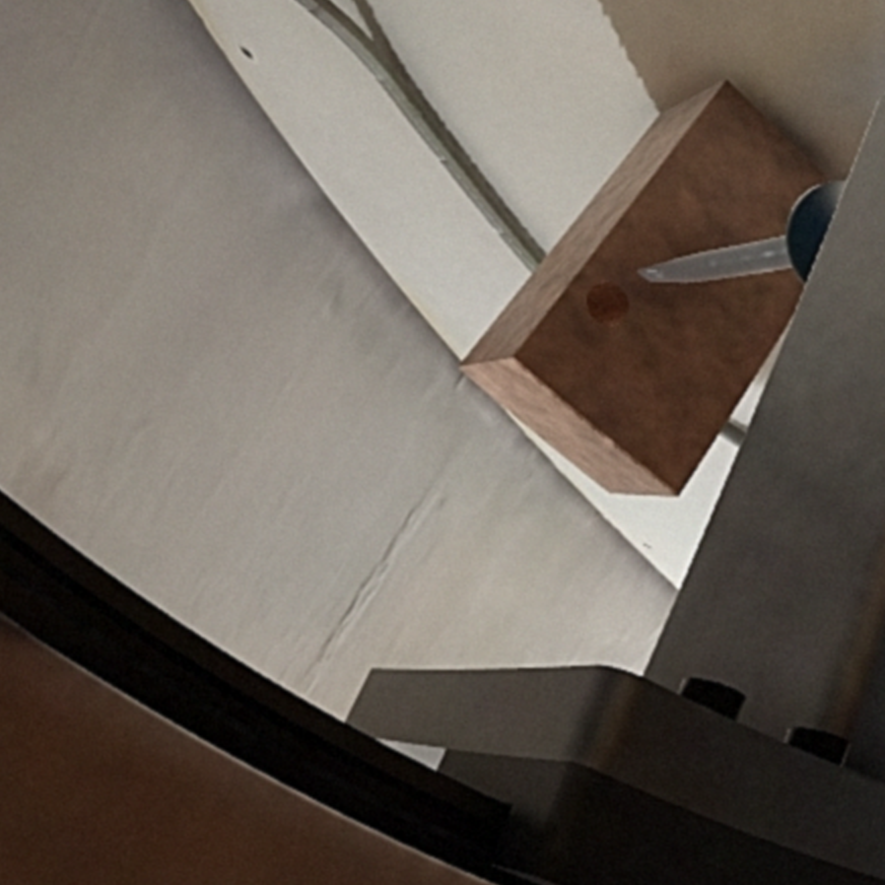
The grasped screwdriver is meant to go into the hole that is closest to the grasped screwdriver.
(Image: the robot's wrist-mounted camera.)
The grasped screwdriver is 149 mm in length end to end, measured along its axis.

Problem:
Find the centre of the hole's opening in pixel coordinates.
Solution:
(607, 303)
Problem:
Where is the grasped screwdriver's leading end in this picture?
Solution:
(645, 276)
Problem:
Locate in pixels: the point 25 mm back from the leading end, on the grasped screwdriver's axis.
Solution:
(706, 265)
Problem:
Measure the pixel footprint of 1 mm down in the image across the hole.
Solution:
5.2
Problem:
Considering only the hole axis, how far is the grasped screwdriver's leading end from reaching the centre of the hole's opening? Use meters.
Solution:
0.0011 m
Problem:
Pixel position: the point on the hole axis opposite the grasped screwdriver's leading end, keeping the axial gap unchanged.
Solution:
(610, 302)
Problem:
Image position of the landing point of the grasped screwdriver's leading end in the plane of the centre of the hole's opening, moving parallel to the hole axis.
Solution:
(642, 276)
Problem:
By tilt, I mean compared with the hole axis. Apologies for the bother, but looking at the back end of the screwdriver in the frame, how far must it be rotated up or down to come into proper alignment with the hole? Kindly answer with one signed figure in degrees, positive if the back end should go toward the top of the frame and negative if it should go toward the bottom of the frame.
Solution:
+3°
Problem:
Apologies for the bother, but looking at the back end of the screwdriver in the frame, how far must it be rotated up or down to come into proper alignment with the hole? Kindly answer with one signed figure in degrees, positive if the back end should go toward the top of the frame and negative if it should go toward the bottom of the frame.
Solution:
+3°
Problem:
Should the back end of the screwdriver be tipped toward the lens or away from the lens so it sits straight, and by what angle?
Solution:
Away from the lens, 3°
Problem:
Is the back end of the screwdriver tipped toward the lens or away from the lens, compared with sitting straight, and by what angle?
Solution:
Toward the lens, 3°
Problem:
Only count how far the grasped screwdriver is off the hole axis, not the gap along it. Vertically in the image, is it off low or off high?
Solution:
High
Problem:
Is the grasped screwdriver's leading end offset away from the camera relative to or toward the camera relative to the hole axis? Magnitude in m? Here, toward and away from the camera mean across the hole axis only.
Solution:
0.0090 m away
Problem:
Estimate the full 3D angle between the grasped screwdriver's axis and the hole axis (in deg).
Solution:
4
